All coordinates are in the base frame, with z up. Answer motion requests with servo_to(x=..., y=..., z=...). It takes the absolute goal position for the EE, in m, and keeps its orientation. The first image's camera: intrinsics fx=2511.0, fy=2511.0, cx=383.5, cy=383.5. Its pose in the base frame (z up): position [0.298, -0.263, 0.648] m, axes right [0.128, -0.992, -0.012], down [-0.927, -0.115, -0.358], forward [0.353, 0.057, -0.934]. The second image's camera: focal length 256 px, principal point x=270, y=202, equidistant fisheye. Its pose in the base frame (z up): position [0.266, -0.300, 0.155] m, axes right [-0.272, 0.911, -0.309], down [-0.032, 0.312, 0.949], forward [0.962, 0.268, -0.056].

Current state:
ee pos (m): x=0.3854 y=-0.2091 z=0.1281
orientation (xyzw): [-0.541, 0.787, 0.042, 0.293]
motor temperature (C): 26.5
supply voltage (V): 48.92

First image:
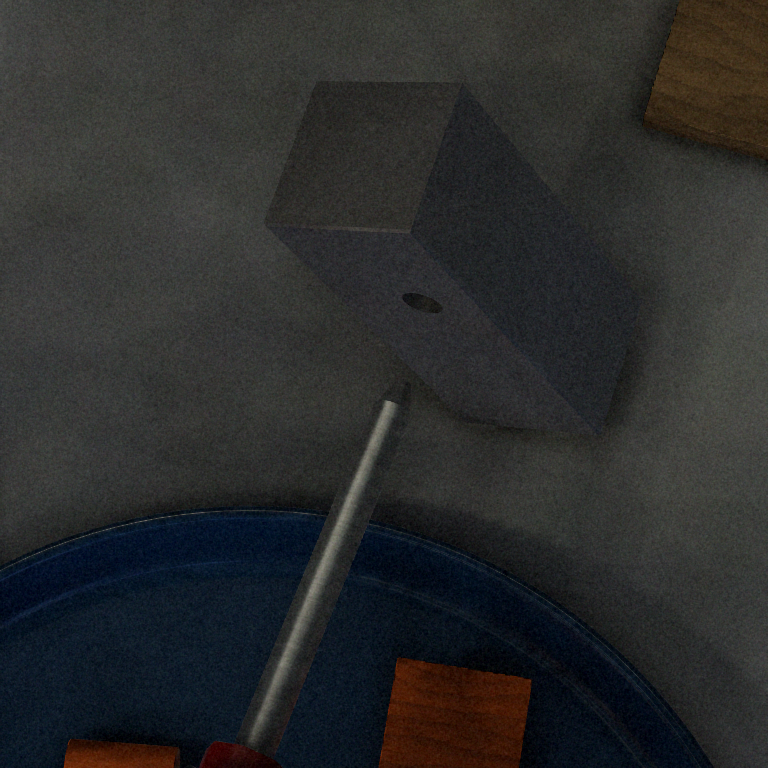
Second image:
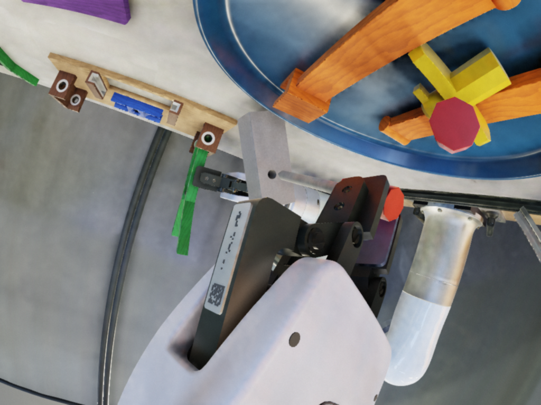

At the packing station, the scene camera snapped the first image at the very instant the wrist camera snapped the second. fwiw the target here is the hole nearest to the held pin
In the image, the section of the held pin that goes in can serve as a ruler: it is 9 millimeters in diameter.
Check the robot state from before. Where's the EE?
x=0.3854 y=-0.2091 z=0.1281
